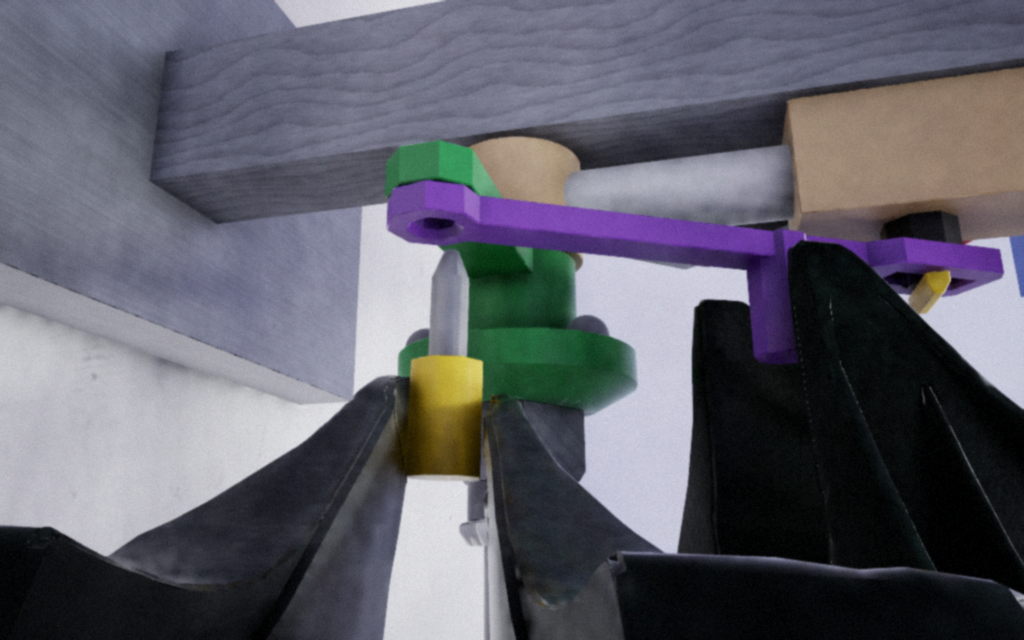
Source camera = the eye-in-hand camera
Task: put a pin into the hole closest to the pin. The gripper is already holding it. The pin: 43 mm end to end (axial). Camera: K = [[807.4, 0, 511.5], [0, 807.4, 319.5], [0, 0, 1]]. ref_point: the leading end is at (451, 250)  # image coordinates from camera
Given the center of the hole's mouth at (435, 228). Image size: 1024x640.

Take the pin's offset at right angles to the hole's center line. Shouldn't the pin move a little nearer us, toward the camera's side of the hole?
No
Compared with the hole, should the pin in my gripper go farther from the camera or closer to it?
It should go farther from the camera.
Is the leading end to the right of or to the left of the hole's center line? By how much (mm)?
right, 3 mm
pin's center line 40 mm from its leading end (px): (444, 461)
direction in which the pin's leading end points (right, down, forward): [0.01, -0.96, 0.27]
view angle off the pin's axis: 70°
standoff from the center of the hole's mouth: 5 mm
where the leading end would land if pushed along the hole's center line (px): (452, 224)
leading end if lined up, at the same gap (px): (434, 254)
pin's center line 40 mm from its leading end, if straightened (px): (448, 461)
